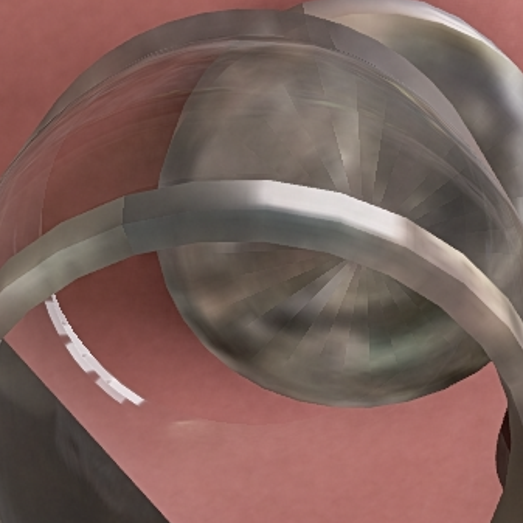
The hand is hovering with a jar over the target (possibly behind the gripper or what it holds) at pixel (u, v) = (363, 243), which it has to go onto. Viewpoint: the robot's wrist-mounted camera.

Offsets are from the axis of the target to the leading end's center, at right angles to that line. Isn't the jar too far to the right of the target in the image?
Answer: No
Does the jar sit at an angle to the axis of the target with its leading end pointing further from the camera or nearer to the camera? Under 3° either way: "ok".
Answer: ok
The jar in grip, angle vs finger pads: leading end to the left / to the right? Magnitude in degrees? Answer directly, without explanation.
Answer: Right, 1°
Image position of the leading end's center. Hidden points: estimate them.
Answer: (252, 251)
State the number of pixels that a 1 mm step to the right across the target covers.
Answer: 6.2
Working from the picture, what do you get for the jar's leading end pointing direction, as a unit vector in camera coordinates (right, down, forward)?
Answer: [0.03, -0.51, 0.86]
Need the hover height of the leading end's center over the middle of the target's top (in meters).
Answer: 0.002 m
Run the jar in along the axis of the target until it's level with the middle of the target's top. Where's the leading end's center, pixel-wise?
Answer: (252, 246)
